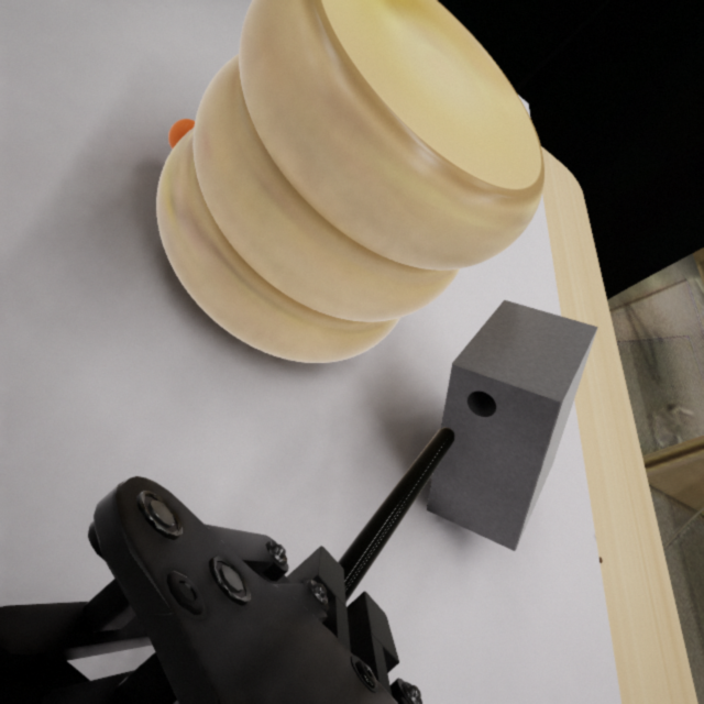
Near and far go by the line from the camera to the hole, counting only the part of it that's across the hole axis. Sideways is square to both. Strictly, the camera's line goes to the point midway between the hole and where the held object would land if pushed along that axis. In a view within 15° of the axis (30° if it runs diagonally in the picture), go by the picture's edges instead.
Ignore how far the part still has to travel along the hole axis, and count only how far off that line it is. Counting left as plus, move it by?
-3.4 mm

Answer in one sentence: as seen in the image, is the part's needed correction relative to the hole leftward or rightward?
Its needed correction is rightward.

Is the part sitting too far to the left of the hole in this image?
Yes

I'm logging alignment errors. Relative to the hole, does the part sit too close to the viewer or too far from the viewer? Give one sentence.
It sits too far from the viewer.
